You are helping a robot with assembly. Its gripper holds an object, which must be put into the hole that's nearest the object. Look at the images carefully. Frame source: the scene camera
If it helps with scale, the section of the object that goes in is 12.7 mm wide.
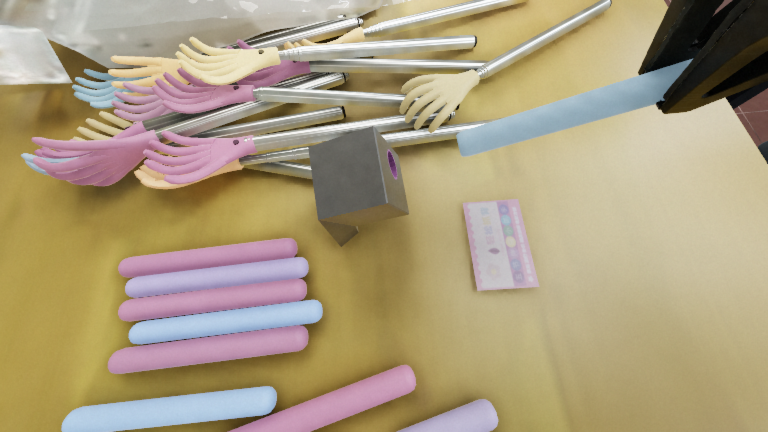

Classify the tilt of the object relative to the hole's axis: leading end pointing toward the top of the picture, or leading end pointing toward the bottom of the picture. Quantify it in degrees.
down, 1°
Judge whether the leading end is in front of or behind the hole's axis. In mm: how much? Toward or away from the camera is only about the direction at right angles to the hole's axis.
Can't tell exactly from this view: somewhere between 4.0 mm in front and 8.0 mm behind. I'd look again from closer, or from another side.
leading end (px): (458,145)
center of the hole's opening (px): (392,164)
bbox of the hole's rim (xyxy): [387, 151, 396, 177]
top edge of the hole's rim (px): (388,150)
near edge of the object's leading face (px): (458,145)
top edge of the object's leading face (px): (455,133)
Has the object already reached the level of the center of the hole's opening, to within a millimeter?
no
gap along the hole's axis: 34.0 mm
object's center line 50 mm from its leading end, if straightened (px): (573,113)
